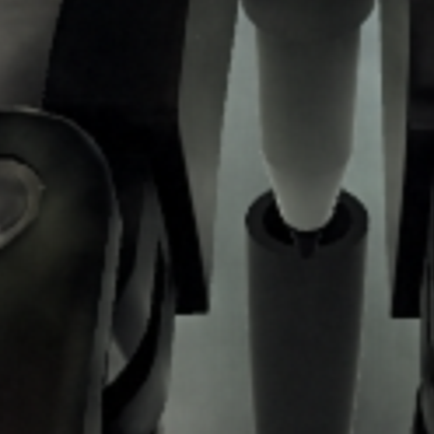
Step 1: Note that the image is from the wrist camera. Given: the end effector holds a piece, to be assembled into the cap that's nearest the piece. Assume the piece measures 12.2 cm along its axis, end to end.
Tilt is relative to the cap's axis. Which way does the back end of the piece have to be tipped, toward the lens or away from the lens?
Away from the lens
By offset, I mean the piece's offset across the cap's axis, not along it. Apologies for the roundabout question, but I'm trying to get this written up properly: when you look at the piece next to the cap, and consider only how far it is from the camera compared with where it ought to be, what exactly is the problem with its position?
It's too close to the camera
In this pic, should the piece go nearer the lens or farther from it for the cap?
Farther
